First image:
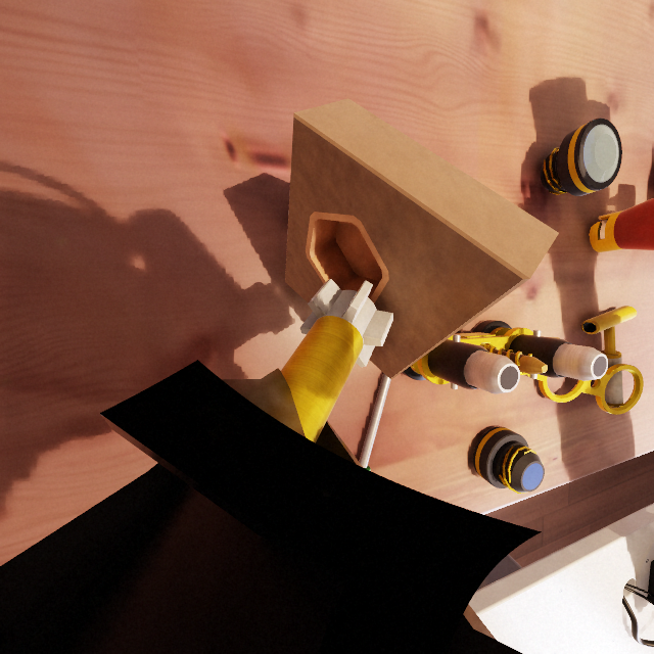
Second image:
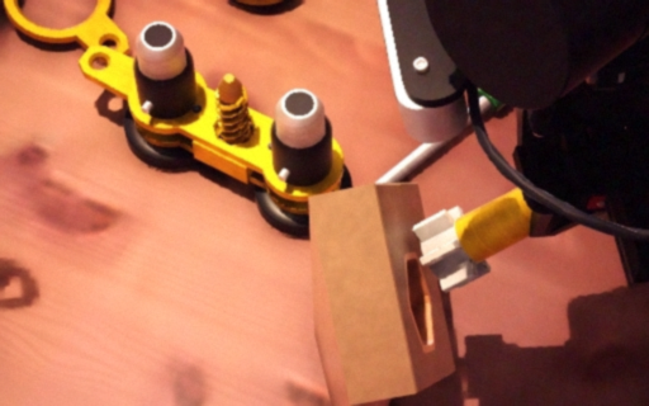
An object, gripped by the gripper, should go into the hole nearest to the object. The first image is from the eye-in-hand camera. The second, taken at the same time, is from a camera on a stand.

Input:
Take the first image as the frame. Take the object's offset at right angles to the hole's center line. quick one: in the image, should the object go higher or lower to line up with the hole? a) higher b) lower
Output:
a
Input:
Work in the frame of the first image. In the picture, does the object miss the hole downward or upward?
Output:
It misses downward in the picture.
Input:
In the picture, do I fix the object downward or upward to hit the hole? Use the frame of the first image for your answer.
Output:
Fix it upward in the picture.
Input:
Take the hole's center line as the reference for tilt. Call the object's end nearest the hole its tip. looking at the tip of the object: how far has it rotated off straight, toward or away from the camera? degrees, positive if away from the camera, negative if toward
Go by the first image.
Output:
+16°
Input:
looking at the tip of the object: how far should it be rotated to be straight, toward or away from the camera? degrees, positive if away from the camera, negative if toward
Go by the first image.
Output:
-16°
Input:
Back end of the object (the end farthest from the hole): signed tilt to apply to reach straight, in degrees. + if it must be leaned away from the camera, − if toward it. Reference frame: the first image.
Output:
16°
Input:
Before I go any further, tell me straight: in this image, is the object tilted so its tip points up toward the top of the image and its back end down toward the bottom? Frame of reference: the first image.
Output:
Yes
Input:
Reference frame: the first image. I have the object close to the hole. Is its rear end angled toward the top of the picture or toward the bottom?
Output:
Bottom
